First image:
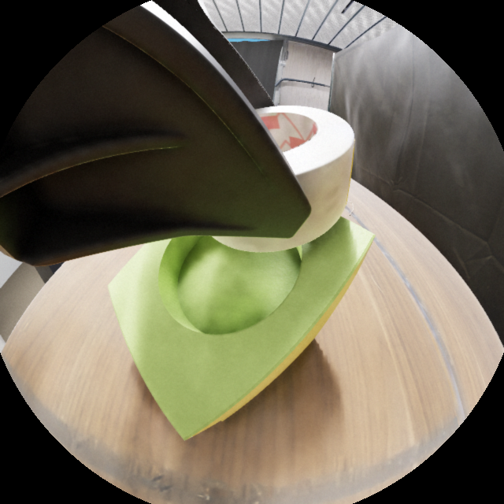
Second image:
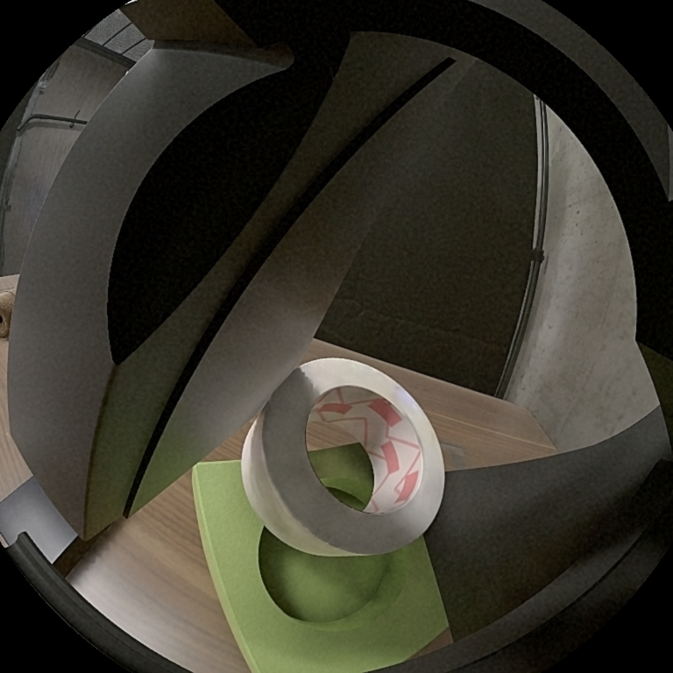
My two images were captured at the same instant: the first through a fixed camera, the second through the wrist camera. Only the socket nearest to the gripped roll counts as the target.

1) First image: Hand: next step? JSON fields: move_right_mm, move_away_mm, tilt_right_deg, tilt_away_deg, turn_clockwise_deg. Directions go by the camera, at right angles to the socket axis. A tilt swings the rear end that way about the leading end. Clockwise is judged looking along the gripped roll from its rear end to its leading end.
{"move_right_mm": -31.0, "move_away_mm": -15.7, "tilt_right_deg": 0, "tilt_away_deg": 1, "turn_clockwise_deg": 0}
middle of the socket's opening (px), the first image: [220, 254]
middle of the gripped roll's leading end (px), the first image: [270, 188]
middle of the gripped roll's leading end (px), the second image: [328, 470]
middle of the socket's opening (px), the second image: [344, 554]
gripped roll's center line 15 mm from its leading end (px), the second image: [349, 458]
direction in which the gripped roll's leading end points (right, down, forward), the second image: [-0.48, 0.64, 0.60]
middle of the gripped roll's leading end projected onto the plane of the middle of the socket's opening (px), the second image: [317, 476]
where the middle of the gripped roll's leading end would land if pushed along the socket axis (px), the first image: [274, 204]
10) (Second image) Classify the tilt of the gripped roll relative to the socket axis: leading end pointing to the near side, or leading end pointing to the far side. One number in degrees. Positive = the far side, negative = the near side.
-1
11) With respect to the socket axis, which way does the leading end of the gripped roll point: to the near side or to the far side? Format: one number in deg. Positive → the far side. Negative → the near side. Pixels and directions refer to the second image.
-1
